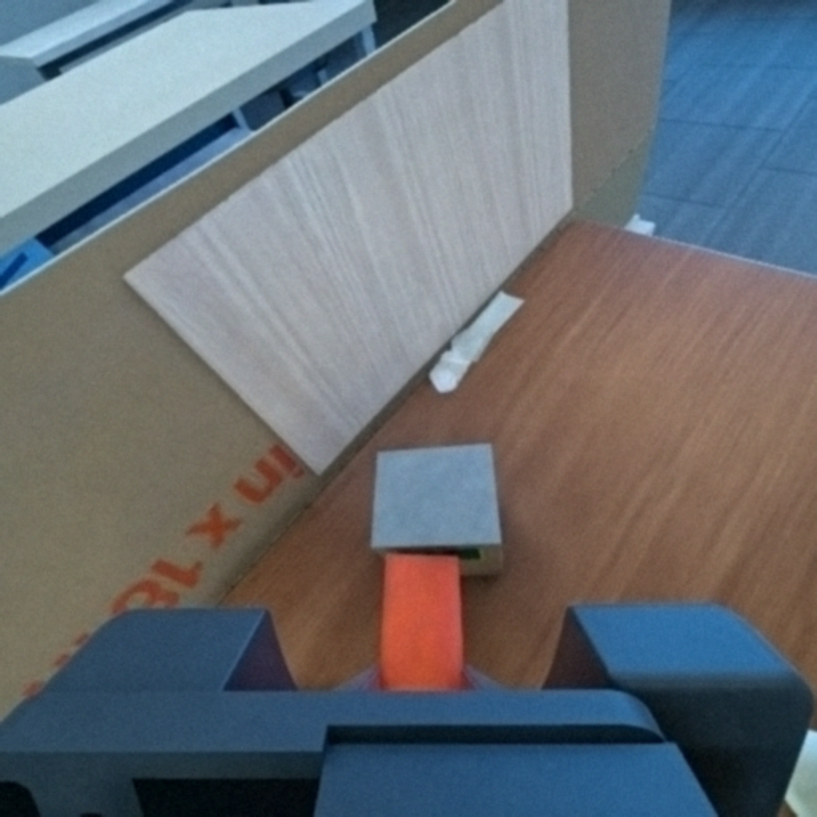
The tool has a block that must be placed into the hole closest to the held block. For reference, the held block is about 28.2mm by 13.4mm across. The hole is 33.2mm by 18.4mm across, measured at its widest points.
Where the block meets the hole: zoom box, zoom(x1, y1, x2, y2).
zoom(240, 460, 490, 710)
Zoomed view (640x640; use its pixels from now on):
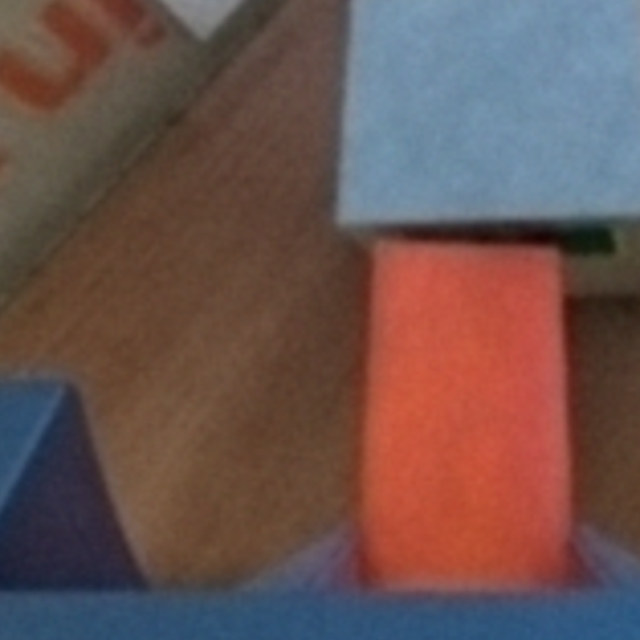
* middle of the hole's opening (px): [512, 244]
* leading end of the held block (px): [465, 253]
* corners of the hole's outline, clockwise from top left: [400, 233], [611, 227], [617, 254], [425, 259]
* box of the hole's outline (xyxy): [400, 227, 617, 259]
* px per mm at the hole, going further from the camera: 1.4
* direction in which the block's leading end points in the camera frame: [0.02, -0.83, 0.55]
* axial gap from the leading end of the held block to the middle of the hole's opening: 2.8 mm
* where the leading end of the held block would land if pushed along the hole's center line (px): [466, 235]
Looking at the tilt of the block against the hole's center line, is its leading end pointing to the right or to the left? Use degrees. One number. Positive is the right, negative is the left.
0
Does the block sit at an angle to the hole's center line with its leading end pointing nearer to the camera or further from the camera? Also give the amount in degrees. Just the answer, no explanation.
further, 1°
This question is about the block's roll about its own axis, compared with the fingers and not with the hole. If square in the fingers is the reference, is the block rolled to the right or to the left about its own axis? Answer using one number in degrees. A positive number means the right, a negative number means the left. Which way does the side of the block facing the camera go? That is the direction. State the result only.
+2
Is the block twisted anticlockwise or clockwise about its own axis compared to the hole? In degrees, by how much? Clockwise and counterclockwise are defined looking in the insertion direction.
clockwise, 13°
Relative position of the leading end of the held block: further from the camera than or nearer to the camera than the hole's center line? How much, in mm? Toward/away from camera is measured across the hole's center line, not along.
Unclear from this view: somewhere between 9.0 mm nearer and 3.0 mm further. I'd look again from closer, or from another side.
